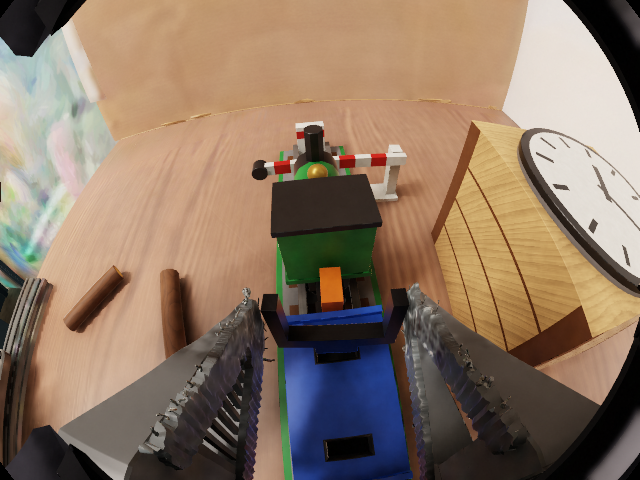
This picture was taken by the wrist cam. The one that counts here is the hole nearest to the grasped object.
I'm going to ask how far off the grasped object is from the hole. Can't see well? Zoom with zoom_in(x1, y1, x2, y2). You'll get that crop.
zoom_in(280, 280, 380, 380)
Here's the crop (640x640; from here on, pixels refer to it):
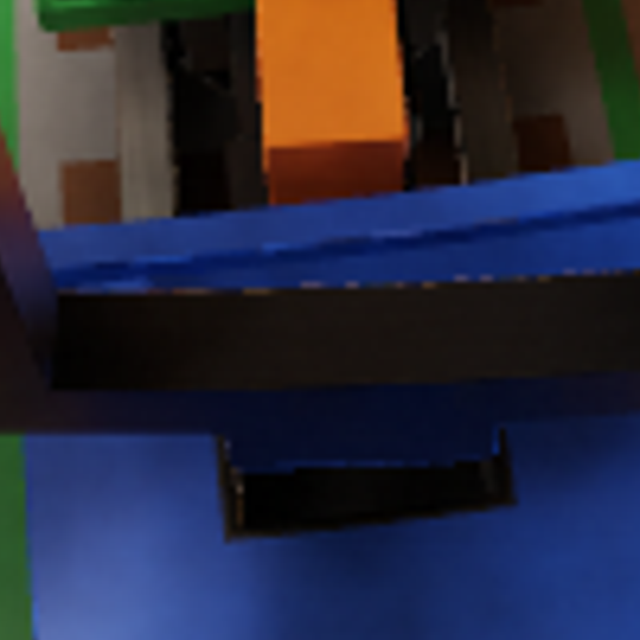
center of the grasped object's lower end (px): [361, 428]
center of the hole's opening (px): [362, 457]
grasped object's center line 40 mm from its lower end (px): [350, 160]
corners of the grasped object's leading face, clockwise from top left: [236, 389], [484, 380], [490, 465], [235, 475]
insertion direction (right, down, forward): [0.04, 0.61, 0.79]
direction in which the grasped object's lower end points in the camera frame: [0.07, 0.72, 0.70]
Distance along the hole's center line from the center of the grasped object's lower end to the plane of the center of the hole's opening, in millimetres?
Hard to tell when looking along the axis: probably 0 to 13 mm. A side view would help.
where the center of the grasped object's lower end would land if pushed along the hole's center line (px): [360, 457]
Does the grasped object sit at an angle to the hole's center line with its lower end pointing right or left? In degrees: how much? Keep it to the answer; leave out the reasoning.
right, 1.3 degrees
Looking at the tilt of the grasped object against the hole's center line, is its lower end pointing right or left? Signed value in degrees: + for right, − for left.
1.3
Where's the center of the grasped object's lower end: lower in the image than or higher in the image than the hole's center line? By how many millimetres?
0.0 mm
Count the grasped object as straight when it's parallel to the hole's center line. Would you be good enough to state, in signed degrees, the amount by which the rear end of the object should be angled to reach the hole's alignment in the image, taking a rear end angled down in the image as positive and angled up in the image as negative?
+8.3°
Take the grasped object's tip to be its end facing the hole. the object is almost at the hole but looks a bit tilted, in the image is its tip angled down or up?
its tip is angled down.
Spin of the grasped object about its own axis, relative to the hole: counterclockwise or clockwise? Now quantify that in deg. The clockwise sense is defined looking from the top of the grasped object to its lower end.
clockwise, 5.3 degrees
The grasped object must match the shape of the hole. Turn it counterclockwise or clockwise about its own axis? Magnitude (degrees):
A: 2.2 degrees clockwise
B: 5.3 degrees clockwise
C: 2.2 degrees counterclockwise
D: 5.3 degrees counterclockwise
D
